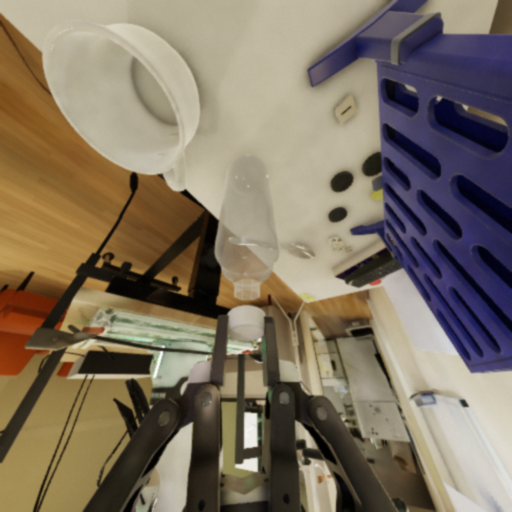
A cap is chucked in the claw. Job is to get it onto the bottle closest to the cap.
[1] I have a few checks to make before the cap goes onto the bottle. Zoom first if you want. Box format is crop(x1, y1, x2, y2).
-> crop(220, 250, 320, 350)
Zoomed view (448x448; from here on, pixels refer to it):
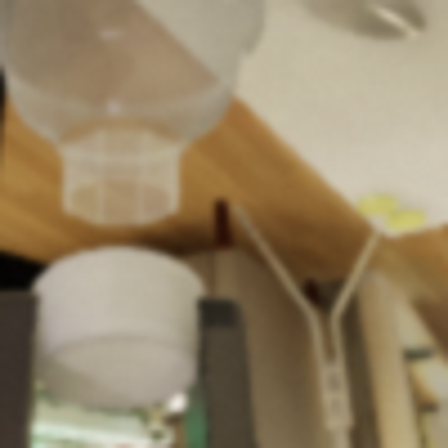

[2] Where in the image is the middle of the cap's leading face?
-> (118, 296)

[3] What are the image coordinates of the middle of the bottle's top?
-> (120, 202)

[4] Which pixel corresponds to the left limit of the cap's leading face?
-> (33, 296)

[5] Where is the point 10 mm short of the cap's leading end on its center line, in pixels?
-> (117, 355)

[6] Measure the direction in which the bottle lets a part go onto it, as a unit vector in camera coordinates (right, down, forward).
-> [-0.02, -0.80, 0.60]

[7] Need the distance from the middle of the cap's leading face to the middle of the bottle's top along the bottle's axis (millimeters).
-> 19 mm

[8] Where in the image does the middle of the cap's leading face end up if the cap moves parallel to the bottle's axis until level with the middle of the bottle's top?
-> (120, 192)

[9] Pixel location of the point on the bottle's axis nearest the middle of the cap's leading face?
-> (118, 304)

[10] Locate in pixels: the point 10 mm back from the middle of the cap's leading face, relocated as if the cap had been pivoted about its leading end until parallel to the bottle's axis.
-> (117, 360)

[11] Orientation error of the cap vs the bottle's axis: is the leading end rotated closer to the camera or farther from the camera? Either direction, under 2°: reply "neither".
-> Farther

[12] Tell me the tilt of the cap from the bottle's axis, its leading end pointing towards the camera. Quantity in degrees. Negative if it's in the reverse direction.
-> -13

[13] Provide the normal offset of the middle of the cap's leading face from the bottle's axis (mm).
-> 4 mm
